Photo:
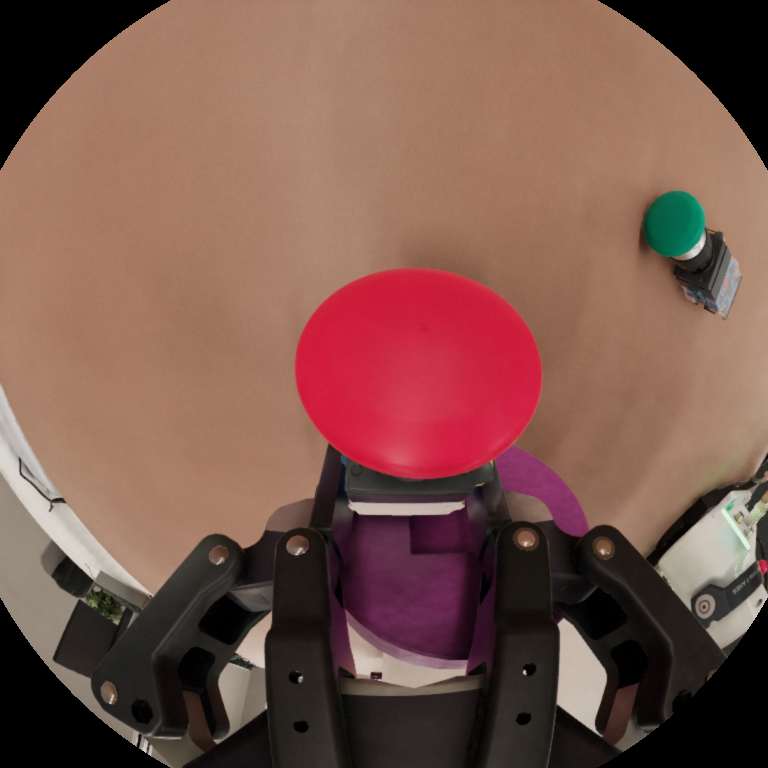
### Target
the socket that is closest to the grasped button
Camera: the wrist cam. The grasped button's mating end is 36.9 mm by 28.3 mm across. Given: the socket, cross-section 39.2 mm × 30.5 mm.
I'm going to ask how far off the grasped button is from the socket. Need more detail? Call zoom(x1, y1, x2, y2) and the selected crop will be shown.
zoom(200, 180, 640, 620)
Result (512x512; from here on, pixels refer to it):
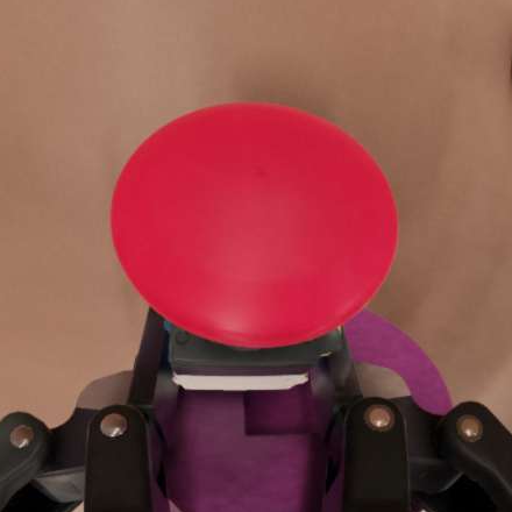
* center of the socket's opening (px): [305, 391]
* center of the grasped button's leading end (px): [236, 348]
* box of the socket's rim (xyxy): [241, 354, 375, 435]
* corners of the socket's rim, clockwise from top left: [241, 357], [351, 354], [375, 426], [244, 435]
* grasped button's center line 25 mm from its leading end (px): [240, 323]
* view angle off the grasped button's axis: 15°
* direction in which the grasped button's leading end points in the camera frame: [0.02, 0.54, 0.84]
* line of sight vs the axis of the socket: 38°
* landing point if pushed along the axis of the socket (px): [235, 361]
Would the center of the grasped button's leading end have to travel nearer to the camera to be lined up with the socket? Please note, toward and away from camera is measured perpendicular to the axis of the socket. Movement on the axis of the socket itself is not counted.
yes
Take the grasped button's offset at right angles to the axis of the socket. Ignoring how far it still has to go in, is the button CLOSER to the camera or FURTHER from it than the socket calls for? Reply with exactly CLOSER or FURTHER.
FURTHER
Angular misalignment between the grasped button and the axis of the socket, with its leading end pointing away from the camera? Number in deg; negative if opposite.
28
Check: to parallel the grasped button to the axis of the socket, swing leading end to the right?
yes
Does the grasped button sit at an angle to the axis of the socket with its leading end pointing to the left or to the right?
left
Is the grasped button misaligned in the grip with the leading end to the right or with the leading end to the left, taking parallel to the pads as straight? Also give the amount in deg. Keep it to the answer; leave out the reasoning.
left, 3°
